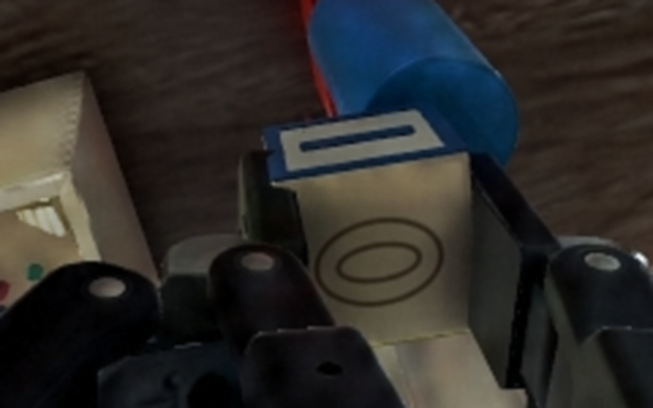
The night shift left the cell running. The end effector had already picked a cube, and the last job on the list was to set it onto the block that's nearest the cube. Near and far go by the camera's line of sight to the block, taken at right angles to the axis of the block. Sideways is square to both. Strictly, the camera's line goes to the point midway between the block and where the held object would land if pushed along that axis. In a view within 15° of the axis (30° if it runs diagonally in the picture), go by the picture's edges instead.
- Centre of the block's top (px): [439, 135]
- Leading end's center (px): [353, 195]
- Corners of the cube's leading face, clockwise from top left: [260, 124], [430, 100], [442, 263], [281, 285]
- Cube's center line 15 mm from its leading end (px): [368, 227]
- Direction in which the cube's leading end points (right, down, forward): [-0.02, -0.30, 0.95]
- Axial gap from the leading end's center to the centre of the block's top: 4.4 mm
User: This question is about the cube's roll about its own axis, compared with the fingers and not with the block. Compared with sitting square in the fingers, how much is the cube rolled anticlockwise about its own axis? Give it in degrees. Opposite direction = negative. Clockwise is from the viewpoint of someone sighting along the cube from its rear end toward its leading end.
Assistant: 9
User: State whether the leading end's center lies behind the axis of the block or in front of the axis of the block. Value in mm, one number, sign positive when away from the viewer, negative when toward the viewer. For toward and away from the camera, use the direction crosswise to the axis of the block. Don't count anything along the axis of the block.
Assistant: 0.9
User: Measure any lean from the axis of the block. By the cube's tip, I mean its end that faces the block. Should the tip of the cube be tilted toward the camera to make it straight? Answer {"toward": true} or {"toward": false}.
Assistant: {"toward": true}
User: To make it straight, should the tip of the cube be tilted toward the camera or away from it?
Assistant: The tip should be tilted 7° toward the camera.
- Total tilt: 8°
